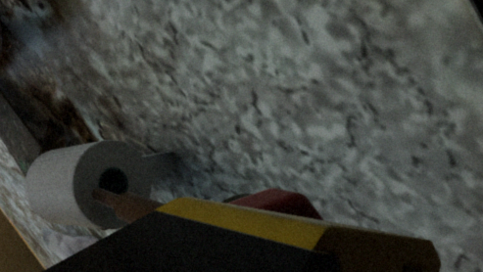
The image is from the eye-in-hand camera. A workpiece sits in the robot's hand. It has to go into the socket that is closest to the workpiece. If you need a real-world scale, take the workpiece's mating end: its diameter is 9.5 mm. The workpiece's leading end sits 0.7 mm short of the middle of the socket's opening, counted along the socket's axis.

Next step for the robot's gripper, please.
Swing the workpiece's back end 8.7 degrees toward the top of the picture and 3.2 degrees further from the camera, pivoting on its leading end. Move the workpiece 3 mm toward the top of the picture and 10 mm further from the camera. Then push it straight in.

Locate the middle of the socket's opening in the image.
(113, 184)

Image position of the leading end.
(91, 191)

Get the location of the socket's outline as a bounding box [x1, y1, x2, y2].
[100, 169, 126, 199]

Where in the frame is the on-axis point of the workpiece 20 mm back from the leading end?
(112, 200)

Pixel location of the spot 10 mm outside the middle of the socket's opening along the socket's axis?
(125, 183)

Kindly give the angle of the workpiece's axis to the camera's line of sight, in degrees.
23.4

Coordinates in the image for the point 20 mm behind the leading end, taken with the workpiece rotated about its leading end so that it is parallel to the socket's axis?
(115, 191)

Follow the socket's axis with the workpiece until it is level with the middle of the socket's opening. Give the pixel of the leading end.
(90, 191)
